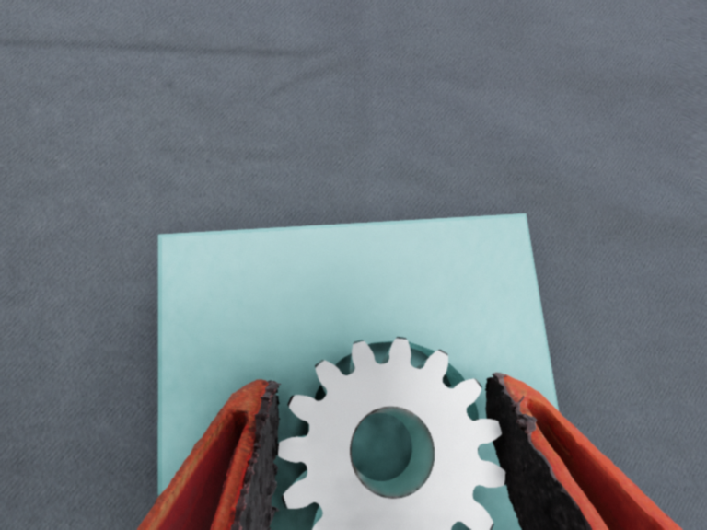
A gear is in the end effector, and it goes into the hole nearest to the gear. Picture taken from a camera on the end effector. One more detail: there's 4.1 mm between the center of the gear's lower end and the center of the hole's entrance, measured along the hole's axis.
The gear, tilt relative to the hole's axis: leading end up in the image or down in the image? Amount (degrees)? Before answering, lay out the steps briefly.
Leading end at (380,446)
20 mm back along its center line: (389,449)
If it were straight, that would be at (395,467)
The difference has a component of 17.7 px up in the image
At about 5.5 px/mm, that's 17.7 / 5.5 = 3.2 mm
Its tail end leans asin(3.2 / 20) = 9° that way, so its leading end points down in the image
Final answer: 9° down
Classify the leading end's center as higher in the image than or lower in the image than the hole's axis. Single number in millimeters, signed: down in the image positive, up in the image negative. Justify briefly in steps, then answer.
Leading end at (380,446), hole at (395,428)
Gap along the axis ≈ 4.1 mm
Pushed straight in, it lands at (378,442)
Its miss has a component of 14.5 px down in the image
Scale that way ≈ 4.27 px/mm
Offset = 14.5 / 4.27 = 3.4 mm
Final answer: +3.4
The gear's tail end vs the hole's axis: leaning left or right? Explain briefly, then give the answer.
Leading end at (380,446)
20 mm back along its center line: (389,449)
If it were straight, that would be at (395,467)
The difference has a component of 5.8 px left
At about 5.1 px/mm, that's 5.8 / 5.1 = 1.1 mm
Its tail end leans asin(1.1 / 20) = 3° that way, so its leading end points right
Final answer: left
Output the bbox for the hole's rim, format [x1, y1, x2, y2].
[309, 340, 479, 521]
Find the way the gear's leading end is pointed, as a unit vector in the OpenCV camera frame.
[-0.03, 0.35, 0.94]
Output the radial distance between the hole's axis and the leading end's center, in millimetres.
5.5
